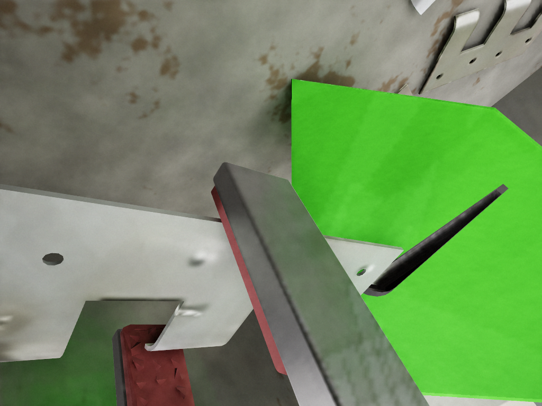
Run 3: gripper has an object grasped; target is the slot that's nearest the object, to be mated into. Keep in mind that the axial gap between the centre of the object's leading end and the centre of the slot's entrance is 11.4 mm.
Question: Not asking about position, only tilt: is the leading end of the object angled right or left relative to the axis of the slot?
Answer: right

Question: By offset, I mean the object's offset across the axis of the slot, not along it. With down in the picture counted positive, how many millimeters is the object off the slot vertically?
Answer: 18 mm

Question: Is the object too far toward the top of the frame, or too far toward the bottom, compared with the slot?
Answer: Too far toward the bottom

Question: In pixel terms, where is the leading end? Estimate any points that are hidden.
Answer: [351, 301]

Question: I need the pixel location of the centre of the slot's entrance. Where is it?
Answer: [433, 247]

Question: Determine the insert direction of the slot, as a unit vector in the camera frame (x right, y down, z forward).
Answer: [0.47, 0.24, 0.85]

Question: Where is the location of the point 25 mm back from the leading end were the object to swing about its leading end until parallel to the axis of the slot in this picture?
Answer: [326, 300]

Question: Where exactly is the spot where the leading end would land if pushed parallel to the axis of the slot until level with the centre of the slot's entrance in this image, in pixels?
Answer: [360, 301]

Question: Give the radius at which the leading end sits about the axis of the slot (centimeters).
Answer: 3.1 cm
